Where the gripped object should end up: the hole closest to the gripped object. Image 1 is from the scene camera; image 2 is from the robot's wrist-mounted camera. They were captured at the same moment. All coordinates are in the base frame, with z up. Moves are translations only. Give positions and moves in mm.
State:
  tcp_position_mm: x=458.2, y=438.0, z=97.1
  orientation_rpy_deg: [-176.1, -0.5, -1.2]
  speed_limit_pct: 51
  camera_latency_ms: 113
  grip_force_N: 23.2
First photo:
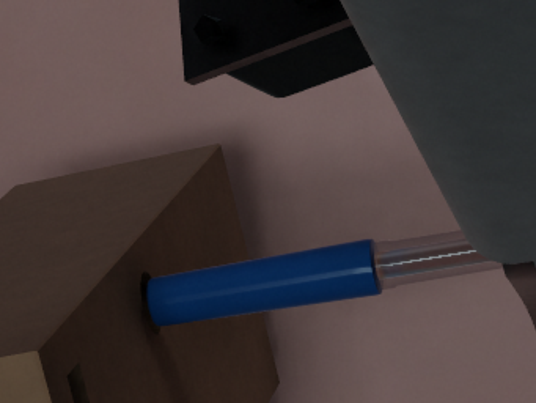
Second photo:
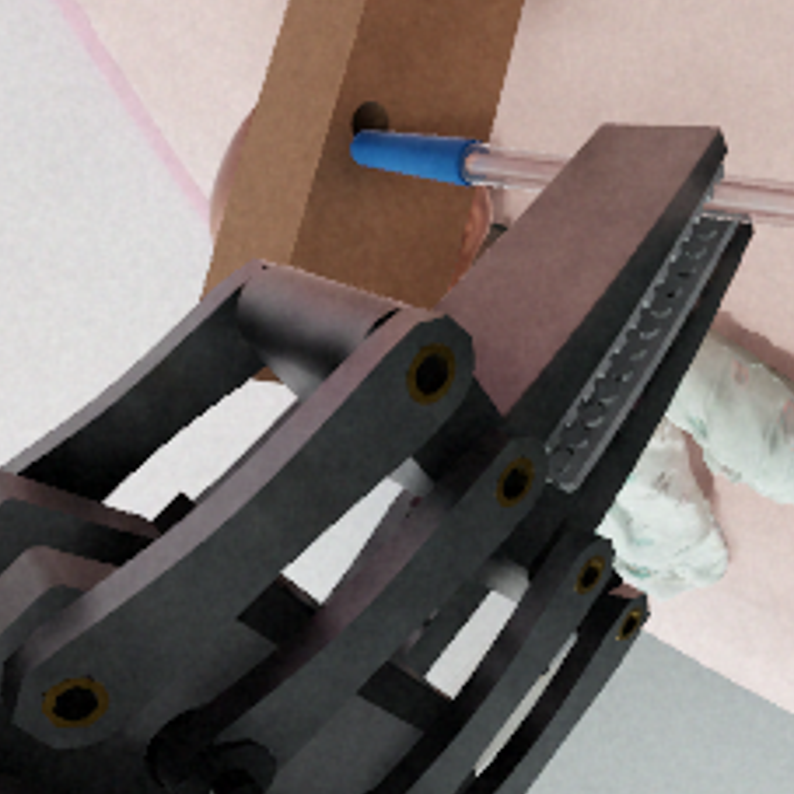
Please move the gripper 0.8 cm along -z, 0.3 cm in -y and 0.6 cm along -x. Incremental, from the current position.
x=-6.0, y=-3.0, z=-8.0

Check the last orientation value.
[-176.1, -0.5, -1.2]
